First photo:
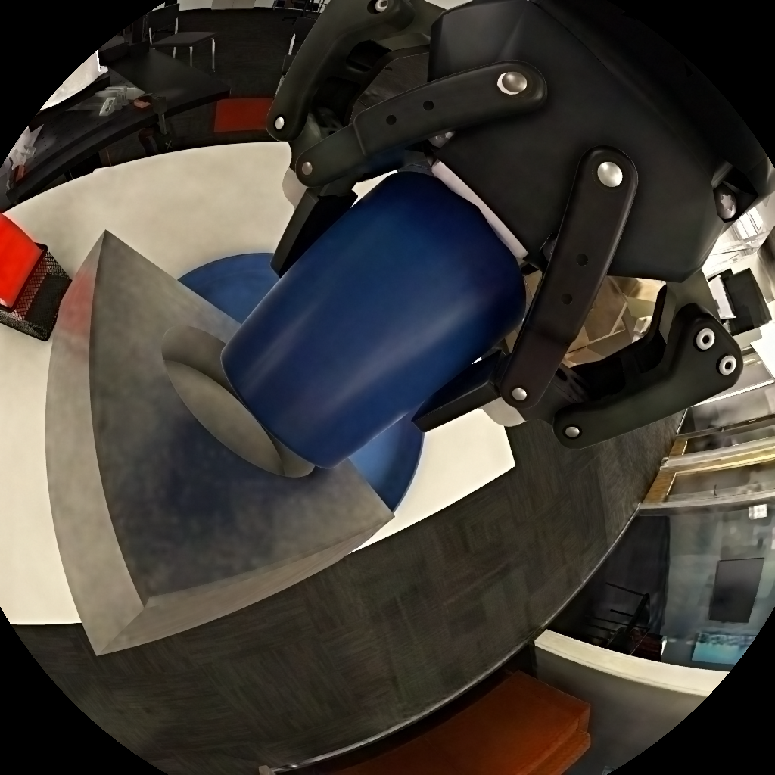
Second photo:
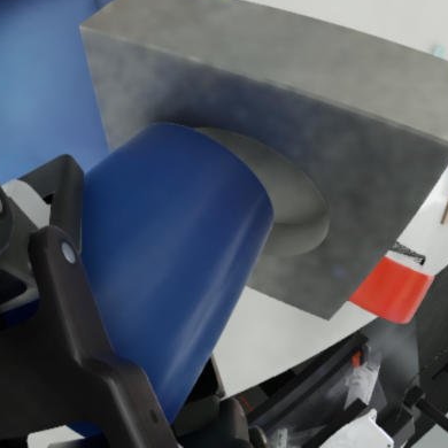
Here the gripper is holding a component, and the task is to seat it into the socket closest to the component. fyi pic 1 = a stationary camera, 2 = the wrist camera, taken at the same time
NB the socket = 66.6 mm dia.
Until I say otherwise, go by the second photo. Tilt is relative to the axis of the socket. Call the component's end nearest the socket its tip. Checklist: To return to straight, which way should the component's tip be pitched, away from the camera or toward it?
The tip should be pitched 3° away from the camera.

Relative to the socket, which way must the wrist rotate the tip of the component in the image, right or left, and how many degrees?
Left, 4 degrees

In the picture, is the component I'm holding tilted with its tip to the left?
No

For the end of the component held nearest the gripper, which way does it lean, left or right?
left

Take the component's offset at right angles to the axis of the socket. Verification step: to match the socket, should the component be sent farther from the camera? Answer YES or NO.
YES

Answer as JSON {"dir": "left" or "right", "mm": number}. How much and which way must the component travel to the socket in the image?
{"dir": "right", "mm": 13.9}

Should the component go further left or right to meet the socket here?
right

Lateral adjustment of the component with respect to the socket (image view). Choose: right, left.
Right
